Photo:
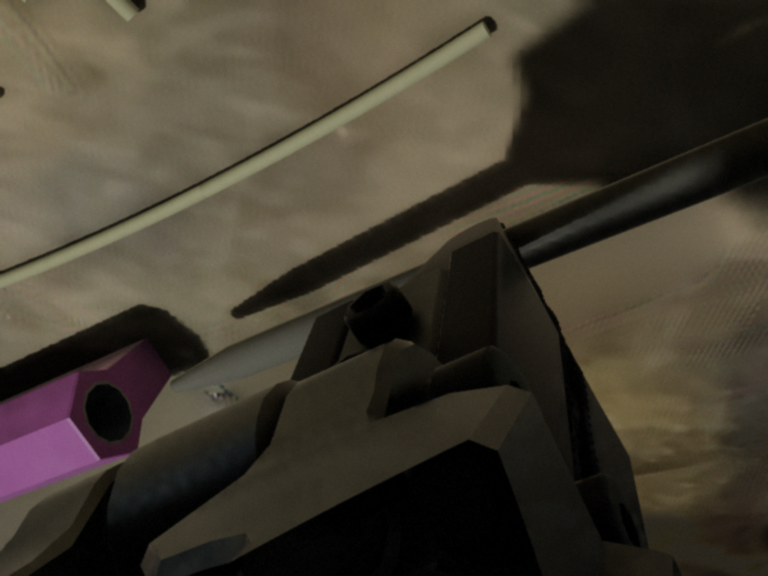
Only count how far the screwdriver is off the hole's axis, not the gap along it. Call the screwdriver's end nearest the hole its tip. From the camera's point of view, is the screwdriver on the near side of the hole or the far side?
The far side.
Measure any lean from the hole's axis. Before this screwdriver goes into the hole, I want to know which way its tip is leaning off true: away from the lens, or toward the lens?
Away from the lens
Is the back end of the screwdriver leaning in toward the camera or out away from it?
toward
